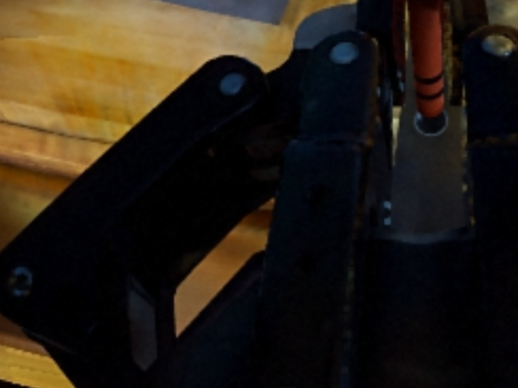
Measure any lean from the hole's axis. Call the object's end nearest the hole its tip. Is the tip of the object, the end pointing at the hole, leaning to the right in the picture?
No

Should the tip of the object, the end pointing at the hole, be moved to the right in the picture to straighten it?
Yes

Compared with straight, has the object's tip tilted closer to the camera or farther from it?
Closer to the camera.

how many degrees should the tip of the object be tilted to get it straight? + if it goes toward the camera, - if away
-15.4°

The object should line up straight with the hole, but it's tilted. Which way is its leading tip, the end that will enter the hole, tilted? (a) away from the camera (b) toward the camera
b
